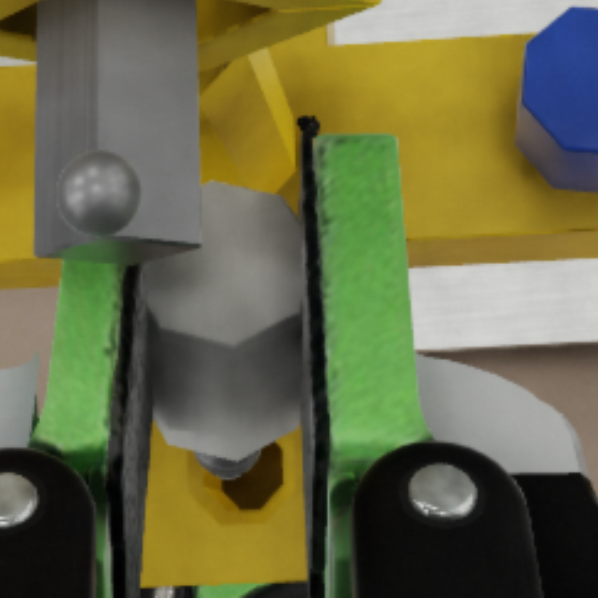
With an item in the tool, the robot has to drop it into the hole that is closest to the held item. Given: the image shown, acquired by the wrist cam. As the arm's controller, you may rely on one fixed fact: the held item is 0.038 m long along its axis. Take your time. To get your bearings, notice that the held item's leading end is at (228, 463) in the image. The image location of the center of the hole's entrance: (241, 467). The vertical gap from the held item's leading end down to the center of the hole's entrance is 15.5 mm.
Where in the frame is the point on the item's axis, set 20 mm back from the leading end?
(225, 363)
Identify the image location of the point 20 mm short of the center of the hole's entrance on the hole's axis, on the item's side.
(218, 458)
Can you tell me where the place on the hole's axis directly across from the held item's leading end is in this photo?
(223, 460)
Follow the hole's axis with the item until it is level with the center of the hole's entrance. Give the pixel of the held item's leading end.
(245, 469)
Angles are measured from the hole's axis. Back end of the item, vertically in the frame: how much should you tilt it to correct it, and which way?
24°, down
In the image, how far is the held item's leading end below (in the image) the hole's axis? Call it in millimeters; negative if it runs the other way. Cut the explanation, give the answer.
0.3
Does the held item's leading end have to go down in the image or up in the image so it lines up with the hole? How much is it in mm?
0.3 mm up
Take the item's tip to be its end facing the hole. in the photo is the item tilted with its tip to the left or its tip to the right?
left
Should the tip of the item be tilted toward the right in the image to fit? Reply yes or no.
yes
